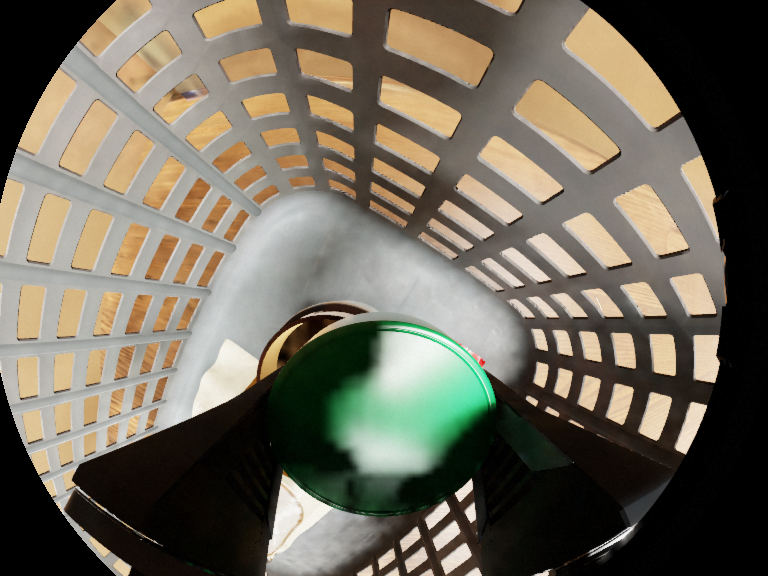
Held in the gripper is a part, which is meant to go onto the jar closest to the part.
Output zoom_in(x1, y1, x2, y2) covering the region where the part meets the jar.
zoom_in(150, 146, 580, 576)
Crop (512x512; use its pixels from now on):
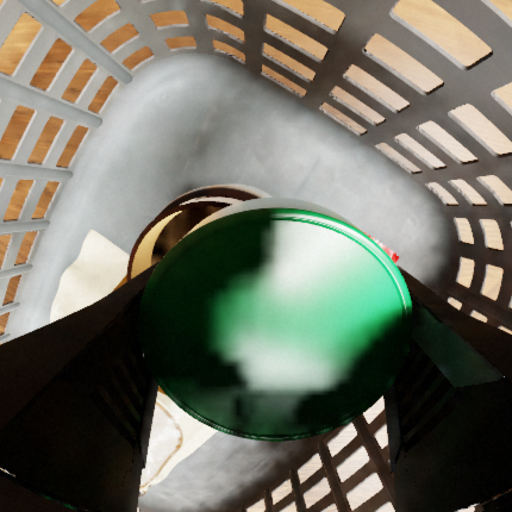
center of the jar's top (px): [211, 292]
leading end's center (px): [275, 312]
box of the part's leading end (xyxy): [162, 197, 387, 399]
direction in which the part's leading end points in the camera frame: [-0.03, 0.00, 1.00]
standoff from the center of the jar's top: 10.4 mm
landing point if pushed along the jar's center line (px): [274, 299]
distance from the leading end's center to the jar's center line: 20.1 mm
